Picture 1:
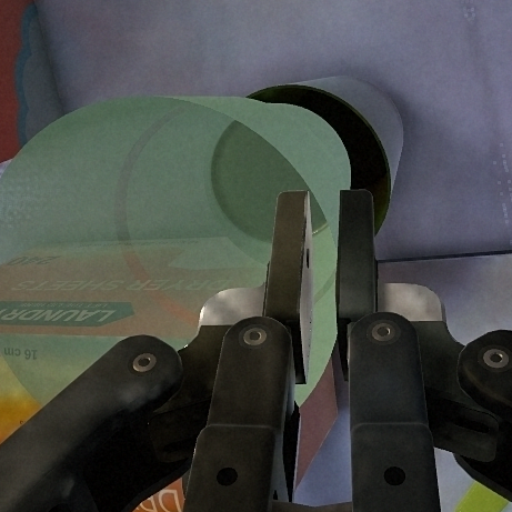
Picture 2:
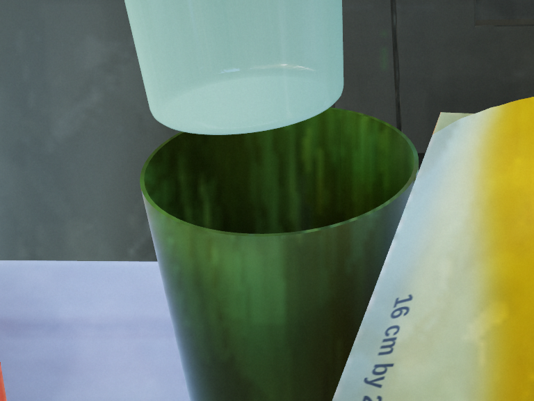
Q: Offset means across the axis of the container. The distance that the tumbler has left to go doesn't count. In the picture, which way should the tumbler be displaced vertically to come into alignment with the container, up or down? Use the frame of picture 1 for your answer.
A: Down
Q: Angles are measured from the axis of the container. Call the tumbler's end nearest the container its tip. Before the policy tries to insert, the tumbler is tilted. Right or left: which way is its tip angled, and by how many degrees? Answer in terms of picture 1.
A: Left, 5.3 degrees
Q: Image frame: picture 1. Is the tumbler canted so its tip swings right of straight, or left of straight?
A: Left
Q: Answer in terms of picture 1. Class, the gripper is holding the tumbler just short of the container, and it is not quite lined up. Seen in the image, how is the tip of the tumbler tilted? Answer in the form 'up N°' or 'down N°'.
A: down 4.4°
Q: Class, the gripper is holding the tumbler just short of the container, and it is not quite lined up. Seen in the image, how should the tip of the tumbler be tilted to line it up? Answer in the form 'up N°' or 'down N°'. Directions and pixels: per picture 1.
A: up 4.4°
